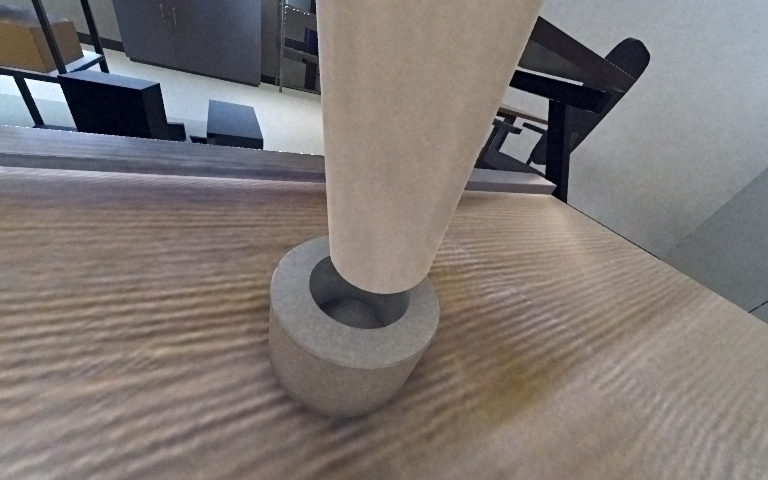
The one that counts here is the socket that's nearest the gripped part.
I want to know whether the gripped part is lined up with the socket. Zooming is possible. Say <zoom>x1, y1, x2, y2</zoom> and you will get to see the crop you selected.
<zoom>200, 0, 660, 460</zoom>
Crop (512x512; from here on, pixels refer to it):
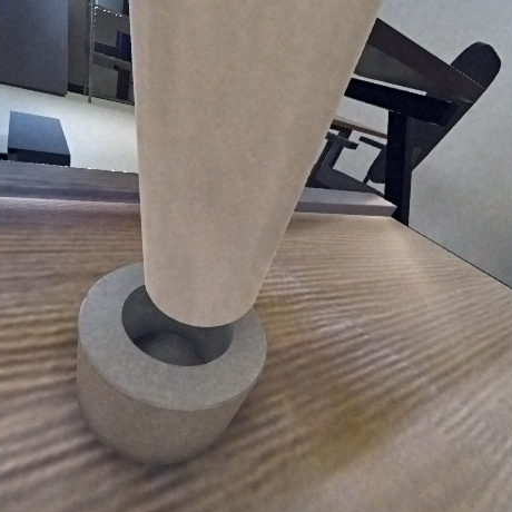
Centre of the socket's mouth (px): [180, 316]
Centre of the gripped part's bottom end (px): [202, 277]
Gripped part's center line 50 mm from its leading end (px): [244, 46]
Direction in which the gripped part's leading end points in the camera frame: [-0.12, 0.66, 0.74]
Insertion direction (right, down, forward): [-0.27, 0.78, 0.56]
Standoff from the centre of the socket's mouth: 13.3 mm
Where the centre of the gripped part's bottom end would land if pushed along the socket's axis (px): [190, 311]
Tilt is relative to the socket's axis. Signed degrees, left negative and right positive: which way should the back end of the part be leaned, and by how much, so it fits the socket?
+6°
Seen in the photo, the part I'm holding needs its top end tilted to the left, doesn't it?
No
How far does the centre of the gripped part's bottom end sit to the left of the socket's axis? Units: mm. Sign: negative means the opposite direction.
-2.4
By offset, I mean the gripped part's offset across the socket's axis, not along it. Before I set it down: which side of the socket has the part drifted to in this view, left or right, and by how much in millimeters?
Right, 2.4 millimeters
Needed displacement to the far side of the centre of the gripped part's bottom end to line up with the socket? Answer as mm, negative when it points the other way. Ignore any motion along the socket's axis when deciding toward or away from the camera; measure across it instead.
-3.1
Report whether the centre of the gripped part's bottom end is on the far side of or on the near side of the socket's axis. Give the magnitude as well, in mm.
Far side, 3.1 mm
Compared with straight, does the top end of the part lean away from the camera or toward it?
toward
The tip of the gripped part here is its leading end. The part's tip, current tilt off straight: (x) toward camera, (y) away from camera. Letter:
y
